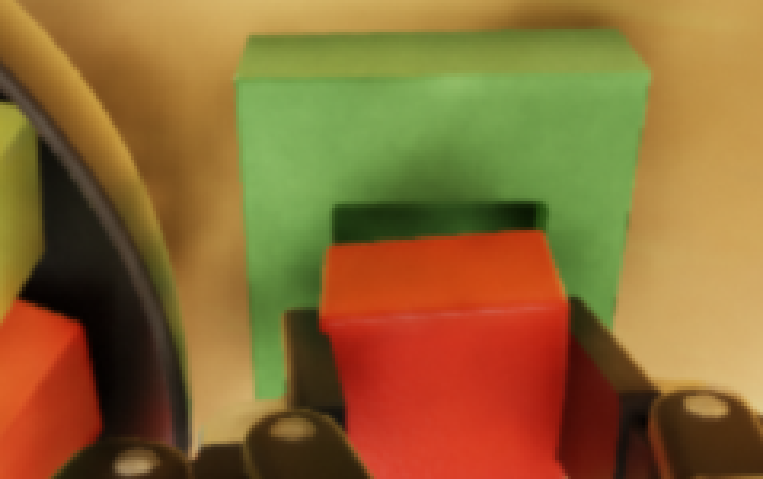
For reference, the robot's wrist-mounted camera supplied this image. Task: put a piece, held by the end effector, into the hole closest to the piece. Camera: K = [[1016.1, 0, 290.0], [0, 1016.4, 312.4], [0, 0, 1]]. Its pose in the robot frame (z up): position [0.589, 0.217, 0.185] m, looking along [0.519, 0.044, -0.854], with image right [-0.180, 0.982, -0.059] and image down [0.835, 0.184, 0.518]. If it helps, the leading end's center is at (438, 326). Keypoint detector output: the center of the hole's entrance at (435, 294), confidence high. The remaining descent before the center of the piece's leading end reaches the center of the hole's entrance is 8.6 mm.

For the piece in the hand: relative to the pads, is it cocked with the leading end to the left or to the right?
Right
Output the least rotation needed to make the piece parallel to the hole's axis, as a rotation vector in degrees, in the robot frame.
[-1, 1, 0]
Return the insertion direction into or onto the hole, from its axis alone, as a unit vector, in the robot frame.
[0.00, 0.00, -1.00]
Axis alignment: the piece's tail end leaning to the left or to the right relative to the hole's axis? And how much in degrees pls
0.2° left
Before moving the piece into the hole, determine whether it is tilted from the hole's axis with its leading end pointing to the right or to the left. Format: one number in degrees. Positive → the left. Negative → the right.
-0.2
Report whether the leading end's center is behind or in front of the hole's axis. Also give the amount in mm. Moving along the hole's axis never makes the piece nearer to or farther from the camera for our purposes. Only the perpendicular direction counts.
1.5 mm behind
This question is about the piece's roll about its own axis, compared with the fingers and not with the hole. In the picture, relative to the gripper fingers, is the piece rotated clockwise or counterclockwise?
It's rotated counterclockwise.
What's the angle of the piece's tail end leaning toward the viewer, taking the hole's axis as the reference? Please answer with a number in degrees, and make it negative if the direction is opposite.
1.6
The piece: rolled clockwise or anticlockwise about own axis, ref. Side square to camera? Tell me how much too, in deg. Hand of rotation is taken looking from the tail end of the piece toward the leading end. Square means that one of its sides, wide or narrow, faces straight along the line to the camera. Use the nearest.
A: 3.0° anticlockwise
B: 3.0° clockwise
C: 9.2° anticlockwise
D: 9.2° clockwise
B
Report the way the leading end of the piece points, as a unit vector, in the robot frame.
[0.02, 0.01, -1.00]
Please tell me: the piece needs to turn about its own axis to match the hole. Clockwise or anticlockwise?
Clockwise
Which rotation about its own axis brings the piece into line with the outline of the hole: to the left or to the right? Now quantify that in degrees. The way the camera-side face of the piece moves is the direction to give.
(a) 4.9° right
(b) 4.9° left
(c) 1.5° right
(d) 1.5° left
a
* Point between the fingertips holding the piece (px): (432, 353)
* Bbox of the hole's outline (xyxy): [331, 202, 549, 377]
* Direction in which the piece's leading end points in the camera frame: [0.07, -0.49, 0.87]
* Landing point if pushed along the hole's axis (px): (435, 301)
